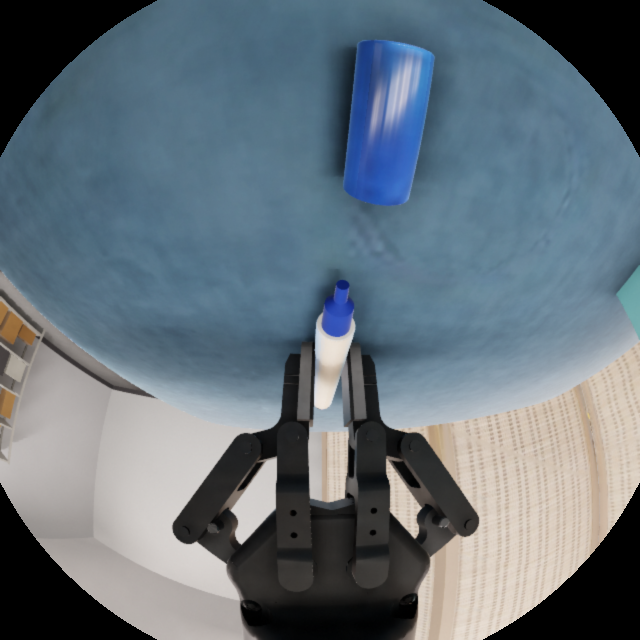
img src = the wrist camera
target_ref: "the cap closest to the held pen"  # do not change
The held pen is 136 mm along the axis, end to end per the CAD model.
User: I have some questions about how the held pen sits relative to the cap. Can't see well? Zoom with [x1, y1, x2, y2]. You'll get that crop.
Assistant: [230, 130, 490, 390]
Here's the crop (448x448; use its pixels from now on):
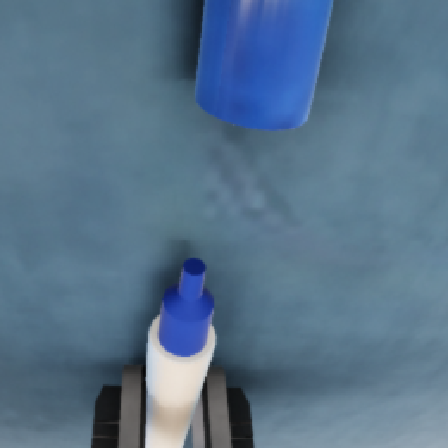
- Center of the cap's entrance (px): (251, 102)
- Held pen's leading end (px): (194, 266)
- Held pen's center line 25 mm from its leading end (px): (181, 341)
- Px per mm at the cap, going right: 8.1
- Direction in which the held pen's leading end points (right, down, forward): [0.04, -0.55, -0.83]
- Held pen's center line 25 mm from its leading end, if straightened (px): (183, 342)

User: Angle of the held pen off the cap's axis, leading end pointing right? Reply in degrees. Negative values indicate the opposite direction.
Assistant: 1

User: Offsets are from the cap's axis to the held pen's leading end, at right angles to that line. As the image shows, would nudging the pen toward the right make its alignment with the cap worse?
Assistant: No

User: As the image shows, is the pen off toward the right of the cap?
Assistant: No
